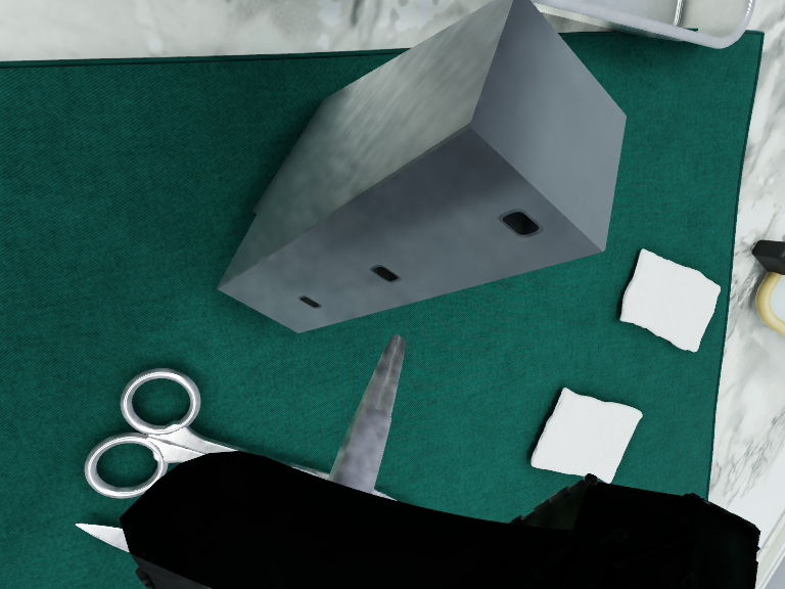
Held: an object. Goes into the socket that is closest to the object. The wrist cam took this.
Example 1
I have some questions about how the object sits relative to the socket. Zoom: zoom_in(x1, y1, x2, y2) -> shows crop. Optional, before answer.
zoom_in(280, 190, 580, 490)
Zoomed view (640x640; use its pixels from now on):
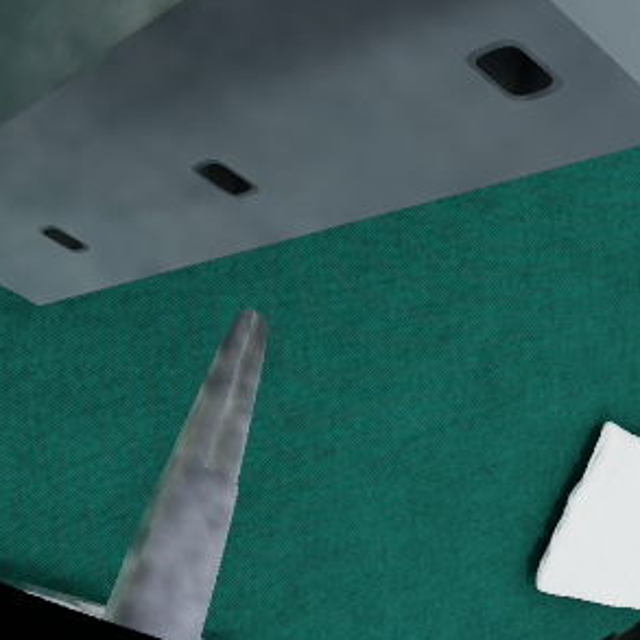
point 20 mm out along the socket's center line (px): (163, 342)
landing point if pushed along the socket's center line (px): (300, 181)
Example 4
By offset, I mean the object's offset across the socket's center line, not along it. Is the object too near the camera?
Yes
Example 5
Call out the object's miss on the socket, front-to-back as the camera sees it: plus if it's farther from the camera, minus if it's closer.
-5.5 mm
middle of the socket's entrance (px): (225, 179)
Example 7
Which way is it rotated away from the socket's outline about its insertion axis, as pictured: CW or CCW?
CCW
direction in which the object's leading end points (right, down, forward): [0.25, -0.65, 0.71]
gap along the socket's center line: 1.57 cm
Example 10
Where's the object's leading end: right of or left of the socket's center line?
right
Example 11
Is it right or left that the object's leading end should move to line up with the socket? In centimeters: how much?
0.76 cm left
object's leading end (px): (254, 314)
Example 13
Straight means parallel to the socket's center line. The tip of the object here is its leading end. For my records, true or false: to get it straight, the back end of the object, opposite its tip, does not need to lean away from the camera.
False
